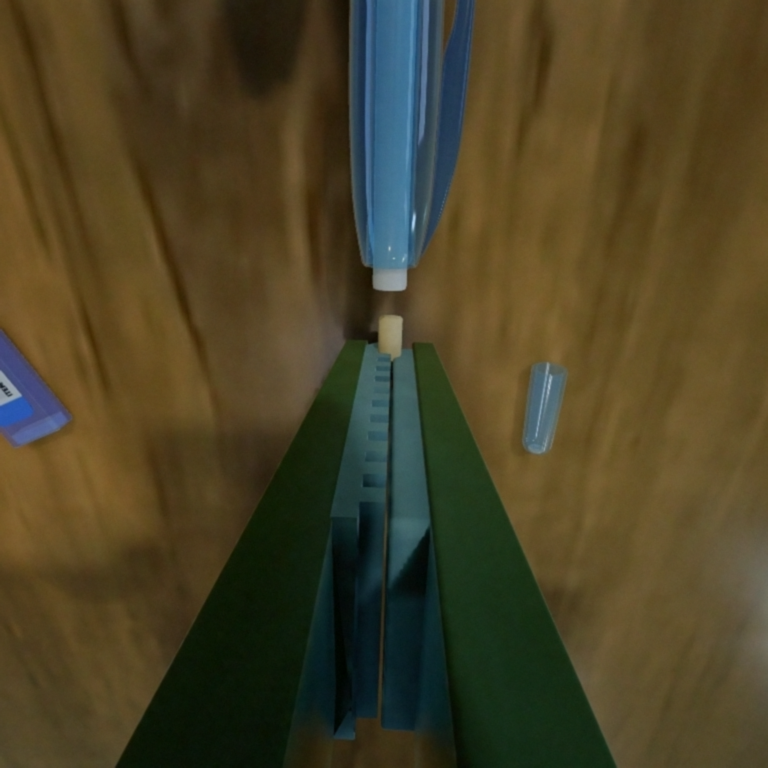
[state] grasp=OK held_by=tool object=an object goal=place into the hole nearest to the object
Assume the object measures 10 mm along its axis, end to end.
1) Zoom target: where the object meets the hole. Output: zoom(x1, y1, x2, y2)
zoom(340, 230, 490, 380)
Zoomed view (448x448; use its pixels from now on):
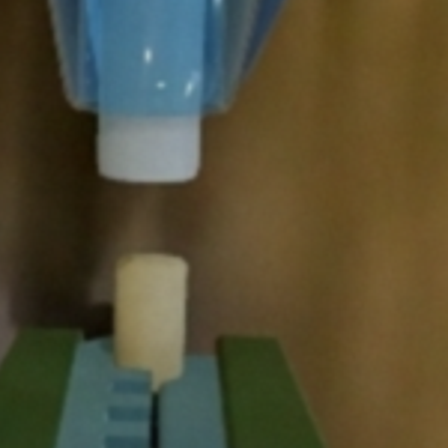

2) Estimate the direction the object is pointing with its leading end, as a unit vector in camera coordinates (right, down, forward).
[0.03, -0.97, -0.26]

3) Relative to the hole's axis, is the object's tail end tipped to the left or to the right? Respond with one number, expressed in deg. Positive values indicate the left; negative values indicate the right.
1

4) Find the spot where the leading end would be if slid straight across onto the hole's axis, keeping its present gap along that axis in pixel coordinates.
(145, 304)

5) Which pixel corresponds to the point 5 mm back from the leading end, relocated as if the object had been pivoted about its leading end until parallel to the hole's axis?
(149, 353)

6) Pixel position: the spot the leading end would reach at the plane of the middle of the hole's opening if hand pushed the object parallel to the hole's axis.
(154, 142)

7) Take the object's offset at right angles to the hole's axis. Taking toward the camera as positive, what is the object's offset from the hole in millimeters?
-10 mm

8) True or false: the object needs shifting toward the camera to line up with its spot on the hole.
True

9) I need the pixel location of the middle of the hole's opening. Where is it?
(147, 173)

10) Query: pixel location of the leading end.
(151, 258)

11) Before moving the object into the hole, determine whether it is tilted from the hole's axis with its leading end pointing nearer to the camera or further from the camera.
further
